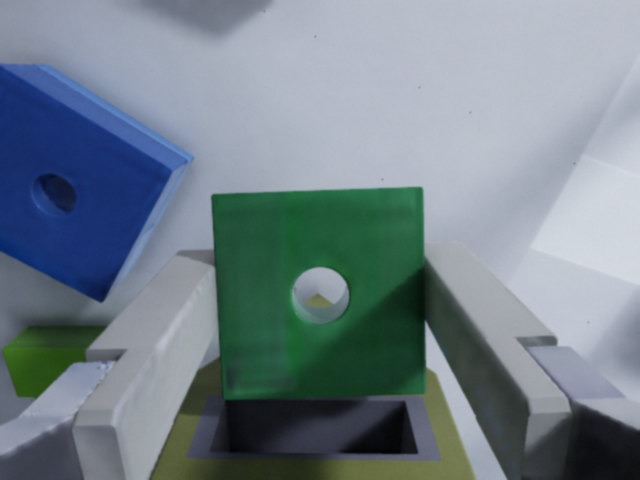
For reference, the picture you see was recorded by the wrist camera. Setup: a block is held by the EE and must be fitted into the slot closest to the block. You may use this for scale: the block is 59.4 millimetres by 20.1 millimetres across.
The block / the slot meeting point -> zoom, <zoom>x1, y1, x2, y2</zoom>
<zoom>140, 100, 520, 480</zoom>
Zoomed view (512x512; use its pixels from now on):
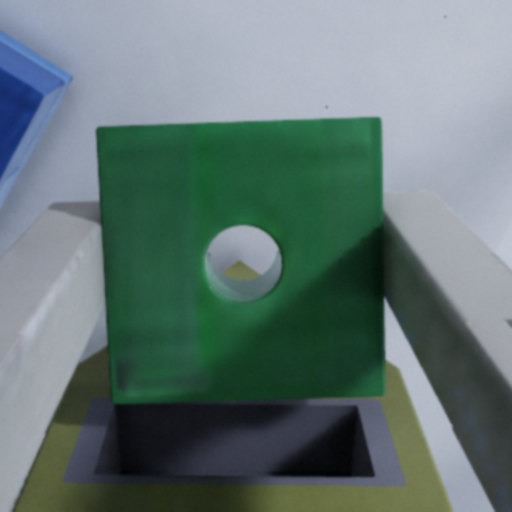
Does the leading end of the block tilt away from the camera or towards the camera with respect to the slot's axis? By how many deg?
Towards, 16°
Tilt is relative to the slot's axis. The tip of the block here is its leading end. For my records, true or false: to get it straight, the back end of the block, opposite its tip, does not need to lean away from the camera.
True
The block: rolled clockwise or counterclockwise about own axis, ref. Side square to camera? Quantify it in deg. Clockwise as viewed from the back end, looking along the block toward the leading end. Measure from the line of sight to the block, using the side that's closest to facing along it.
Clockwise, 1°
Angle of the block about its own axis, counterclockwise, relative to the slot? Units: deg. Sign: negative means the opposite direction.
0
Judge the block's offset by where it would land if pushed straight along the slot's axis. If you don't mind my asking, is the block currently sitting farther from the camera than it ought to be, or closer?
farther
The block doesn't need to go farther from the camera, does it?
No, it doesn't.
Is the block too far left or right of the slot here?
right
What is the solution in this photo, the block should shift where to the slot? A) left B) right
A
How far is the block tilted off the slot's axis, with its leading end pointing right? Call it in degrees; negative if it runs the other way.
+2
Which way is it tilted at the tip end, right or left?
right
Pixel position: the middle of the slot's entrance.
(235, 437)
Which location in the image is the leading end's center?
(247, 381)
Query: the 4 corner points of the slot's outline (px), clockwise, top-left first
(114, 403), (357, 405), (375, 477), (93, 474)
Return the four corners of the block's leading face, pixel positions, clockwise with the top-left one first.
(129, 367), (366, 360), (386, 397), (110, 405)
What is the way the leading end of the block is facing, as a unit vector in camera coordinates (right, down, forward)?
[0.03, 1.00, 0.08]
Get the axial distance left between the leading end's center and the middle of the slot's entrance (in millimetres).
12 mm
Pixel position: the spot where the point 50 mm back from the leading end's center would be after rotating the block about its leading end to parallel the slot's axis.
(249, 180)
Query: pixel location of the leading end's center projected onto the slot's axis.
(235, 395)
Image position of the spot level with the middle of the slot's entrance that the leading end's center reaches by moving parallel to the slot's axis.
(247, 422)
